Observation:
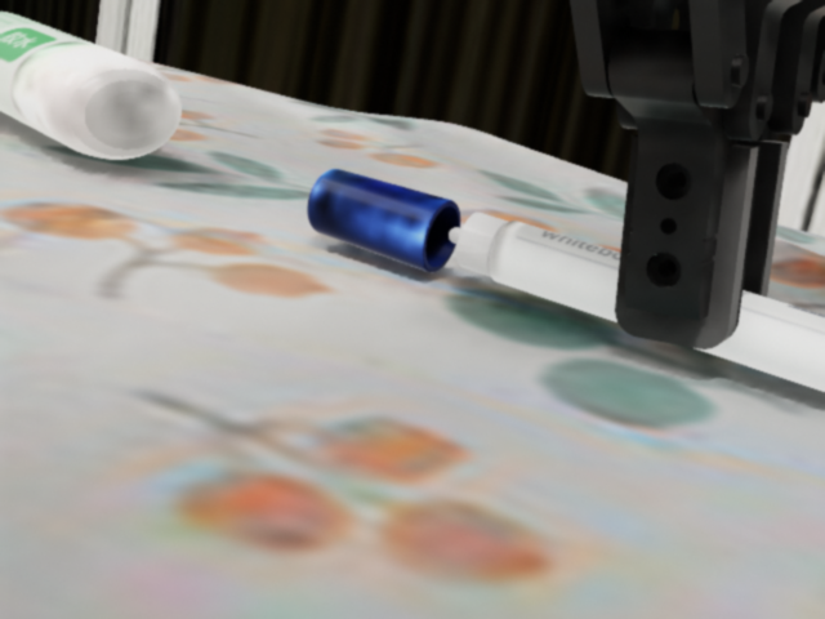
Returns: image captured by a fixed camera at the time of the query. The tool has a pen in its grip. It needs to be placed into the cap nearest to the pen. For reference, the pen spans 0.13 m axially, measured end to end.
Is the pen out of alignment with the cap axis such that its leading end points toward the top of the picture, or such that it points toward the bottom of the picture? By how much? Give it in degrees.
0°
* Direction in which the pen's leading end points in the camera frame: [-0.84, -0.30, 0.45]
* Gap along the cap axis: 0.9 mm
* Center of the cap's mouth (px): (442, 237)
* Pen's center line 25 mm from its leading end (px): (552, 266)
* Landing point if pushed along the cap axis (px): (446, 232)
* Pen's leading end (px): (449, 233)
